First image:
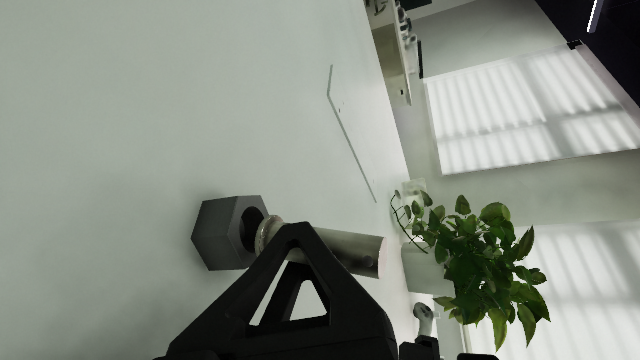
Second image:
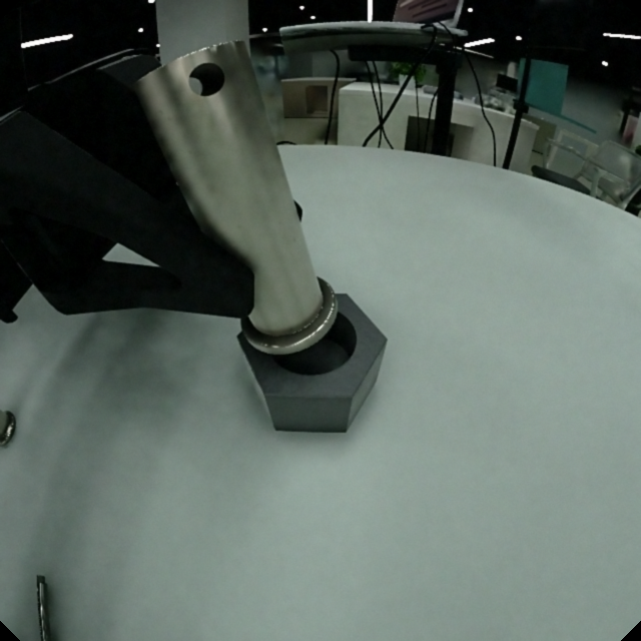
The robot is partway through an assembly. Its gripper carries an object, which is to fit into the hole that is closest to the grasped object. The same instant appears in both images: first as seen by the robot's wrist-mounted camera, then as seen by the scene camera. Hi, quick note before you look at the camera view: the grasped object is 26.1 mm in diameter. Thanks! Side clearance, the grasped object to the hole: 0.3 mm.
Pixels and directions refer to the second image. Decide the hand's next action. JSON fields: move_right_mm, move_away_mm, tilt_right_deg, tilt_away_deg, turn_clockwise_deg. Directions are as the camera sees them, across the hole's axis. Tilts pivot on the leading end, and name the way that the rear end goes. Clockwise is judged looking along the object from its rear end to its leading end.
{"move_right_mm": 5.6, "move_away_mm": 0.4, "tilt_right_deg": 12, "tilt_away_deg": 2, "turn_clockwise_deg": 0}
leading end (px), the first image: [268, 238]
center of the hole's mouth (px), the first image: [253, 229]
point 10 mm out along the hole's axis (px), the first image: [268, 228]
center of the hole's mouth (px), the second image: [311, 336]
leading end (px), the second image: [289, 314]
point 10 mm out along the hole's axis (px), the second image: [310, 312]
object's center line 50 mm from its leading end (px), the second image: [213, 129]
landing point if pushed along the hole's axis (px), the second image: [292, 339]
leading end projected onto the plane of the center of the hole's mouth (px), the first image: [252, 239]
